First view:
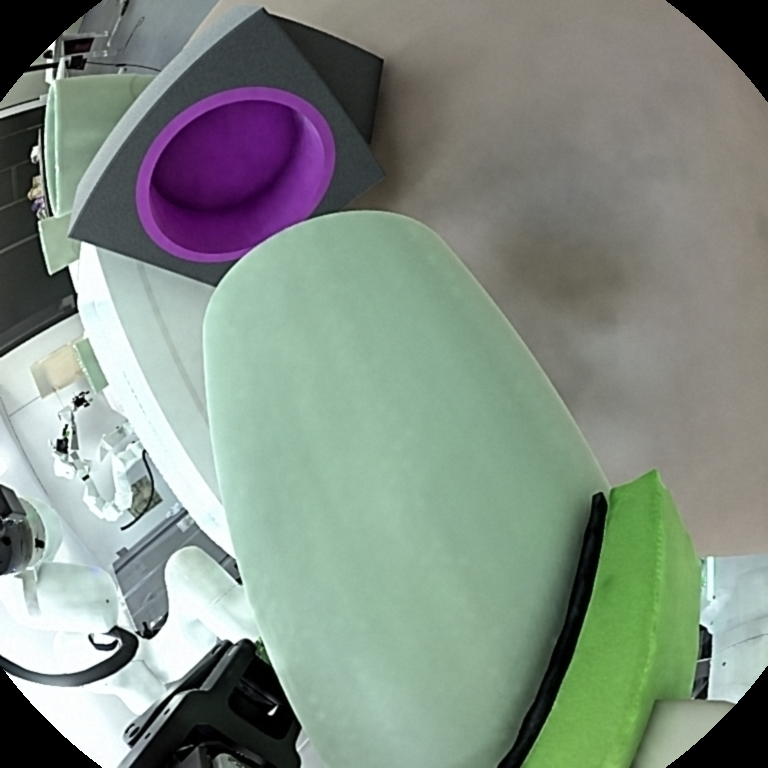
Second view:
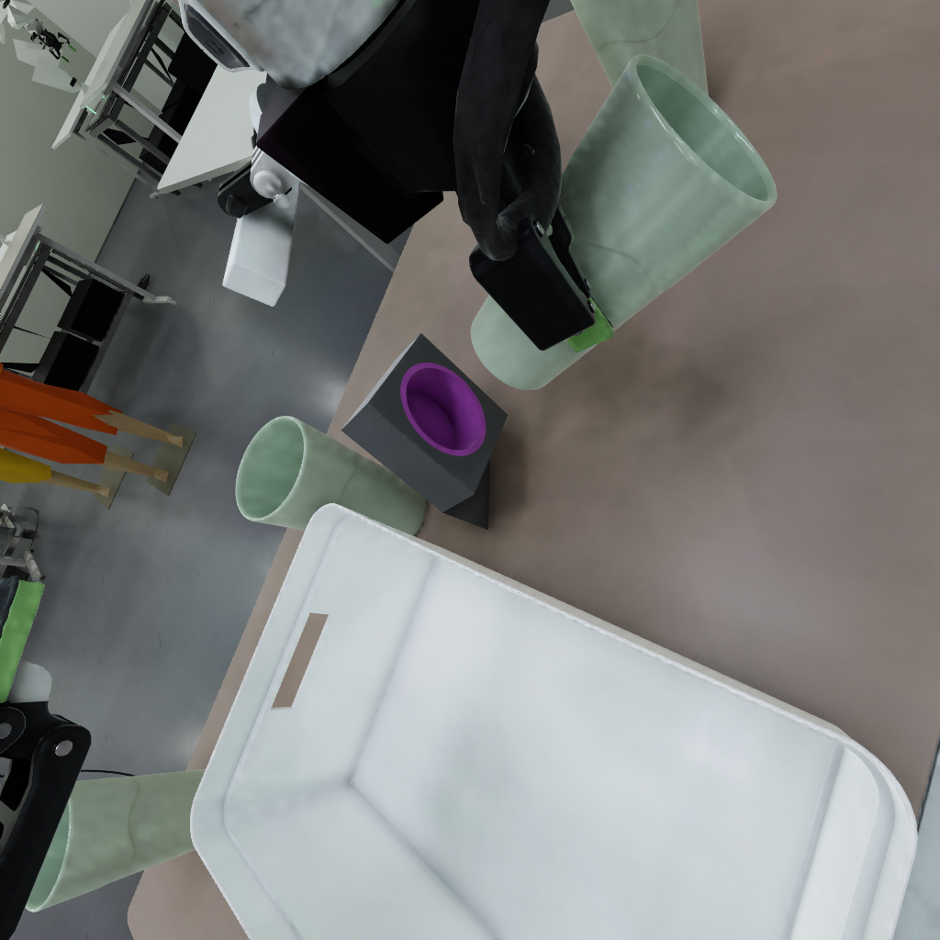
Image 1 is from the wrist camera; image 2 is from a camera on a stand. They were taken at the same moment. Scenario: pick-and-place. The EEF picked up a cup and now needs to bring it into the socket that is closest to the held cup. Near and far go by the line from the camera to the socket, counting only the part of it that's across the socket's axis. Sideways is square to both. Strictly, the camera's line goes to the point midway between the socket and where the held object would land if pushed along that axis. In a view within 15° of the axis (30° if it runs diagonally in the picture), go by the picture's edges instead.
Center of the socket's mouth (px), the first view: (240, 185)
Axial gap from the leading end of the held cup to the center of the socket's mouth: 75 mm
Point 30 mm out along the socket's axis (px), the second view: (469, 389)
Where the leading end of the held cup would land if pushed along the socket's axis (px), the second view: (447, 402)
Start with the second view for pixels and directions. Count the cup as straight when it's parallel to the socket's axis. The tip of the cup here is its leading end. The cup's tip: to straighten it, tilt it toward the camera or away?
Toward, by 6.7°.
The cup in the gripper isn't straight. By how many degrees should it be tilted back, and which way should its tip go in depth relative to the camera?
6.7°, tip toward the camera
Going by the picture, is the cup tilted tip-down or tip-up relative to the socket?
tip-down
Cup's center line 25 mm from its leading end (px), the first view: (367, 398)
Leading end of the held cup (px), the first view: (332, 313)
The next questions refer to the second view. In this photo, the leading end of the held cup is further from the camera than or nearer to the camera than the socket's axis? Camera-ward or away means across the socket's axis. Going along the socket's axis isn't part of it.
Further
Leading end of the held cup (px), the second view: (511, 350)
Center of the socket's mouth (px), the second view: (445, 408)
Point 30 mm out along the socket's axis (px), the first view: (262, 227)
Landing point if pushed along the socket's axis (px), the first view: (250, 172)
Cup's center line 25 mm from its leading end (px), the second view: (532, 327)
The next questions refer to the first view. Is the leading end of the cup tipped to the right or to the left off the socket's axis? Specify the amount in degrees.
7.3 deg right
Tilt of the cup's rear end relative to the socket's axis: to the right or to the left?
Left
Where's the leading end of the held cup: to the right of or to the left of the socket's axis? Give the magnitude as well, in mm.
6 mm right
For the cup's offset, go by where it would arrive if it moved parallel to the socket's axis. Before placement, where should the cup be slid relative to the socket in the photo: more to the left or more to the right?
It should be slid more to the left.
